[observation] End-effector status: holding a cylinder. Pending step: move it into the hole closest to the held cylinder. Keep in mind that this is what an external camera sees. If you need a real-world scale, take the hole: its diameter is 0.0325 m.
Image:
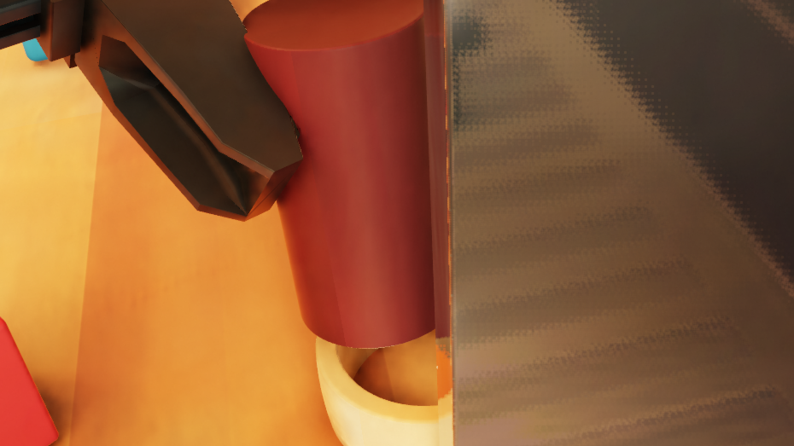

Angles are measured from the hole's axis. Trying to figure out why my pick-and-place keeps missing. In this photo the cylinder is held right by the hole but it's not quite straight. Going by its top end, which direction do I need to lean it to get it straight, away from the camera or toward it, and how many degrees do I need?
Toward the camera, 7°
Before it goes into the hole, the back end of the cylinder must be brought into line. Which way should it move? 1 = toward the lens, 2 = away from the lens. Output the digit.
1
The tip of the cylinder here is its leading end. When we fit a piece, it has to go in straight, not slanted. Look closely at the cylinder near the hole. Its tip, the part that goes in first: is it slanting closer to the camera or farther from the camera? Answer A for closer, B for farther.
A
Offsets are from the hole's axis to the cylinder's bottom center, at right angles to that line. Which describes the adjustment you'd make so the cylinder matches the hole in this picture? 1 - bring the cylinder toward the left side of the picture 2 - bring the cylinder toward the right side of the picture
2
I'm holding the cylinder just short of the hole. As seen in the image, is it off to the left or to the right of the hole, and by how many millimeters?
To the left, 7.7 mm
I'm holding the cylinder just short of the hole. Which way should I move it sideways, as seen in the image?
Right.
